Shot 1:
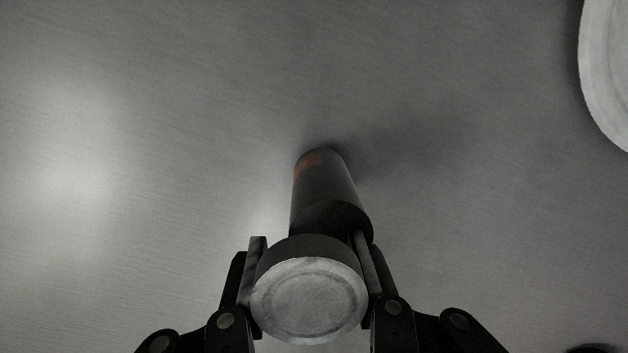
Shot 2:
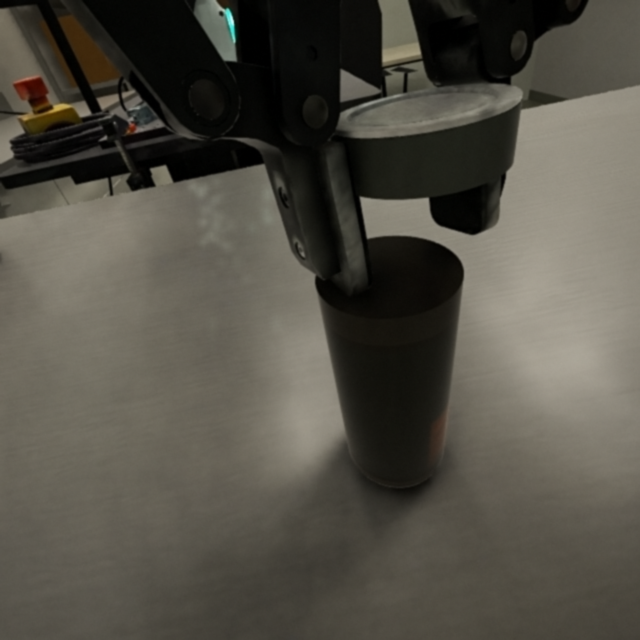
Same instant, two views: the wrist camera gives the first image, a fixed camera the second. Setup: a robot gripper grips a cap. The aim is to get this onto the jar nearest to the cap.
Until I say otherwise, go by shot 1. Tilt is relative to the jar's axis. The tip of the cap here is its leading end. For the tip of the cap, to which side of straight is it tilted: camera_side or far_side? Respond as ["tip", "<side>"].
["tip", "camera_side"]
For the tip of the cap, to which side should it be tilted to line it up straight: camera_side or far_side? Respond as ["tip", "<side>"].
["tip", "far_side"]
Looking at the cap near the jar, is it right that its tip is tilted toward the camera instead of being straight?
Yes
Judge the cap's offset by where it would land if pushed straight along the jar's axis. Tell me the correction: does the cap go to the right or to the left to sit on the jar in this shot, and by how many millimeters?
To the right, 11 millimeters
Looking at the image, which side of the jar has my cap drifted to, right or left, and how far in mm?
Left, 11 mm
